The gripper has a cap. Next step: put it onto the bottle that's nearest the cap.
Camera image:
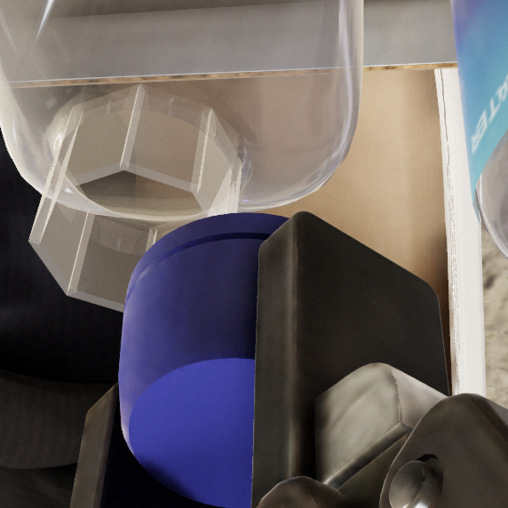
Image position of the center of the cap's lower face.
(253, 304)

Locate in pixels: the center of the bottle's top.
(131, 242)

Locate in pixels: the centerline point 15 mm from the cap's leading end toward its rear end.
(244, 394)

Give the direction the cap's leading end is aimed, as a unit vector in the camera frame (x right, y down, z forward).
[0.00, -0.59, 0.81]

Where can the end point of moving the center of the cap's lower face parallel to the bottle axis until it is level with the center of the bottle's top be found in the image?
(257, 261)

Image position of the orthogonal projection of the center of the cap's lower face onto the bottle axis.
(123, 285)

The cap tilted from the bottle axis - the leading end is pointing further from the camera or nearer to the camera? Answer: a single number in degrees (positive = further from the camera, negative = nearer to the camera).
0

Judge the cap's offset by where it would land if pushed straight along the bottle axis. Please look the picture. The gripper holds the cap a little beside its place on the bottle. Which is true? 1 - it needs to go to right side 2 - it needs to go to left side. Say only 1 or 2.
2

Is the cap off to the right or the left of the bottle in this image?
The right

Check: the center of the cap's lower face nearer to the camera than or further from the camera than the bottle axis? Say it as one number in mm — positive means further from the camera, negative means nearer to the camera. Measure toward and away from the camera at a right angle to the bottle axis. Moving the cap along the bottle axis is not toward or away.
0

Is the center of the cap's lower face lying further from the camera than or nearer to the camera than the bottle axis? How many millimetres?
0 mm
